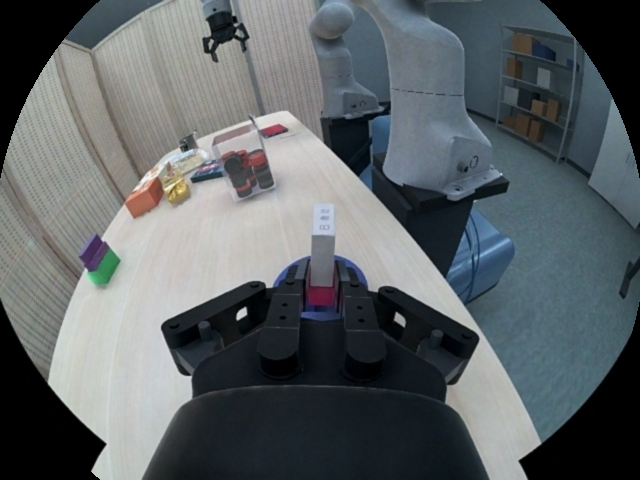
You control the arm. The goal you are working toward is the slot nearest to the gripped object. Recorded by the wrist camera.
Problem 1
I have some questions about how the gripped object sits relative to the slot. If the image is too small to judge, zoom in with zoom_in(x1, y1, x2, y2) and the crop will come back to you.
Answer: zoom_in(230, 200, 380, 350)
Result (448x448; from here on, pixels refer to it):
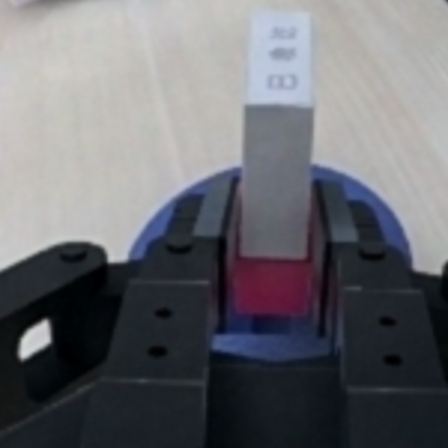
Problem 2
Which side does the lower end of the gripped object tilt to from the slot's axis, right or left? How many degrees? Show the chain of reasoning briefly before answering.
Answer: Lower end at (273, 254)
50 mm back along its center line: (278, 110)
If it were straight, that would be at (237, 121)
The difference has a component of 43.3 px right
At about 4.69 px/mm, that's 43.3 / 4.69 = 9.2 mm
Its top leans asin(9.2 / 50) = 11° that way, so its lower end points left
Final answer: left, 11 degrees
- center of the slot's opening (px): (261, 271)
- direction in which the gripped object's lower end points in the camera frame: [-0.02, 0.76, 0.65]
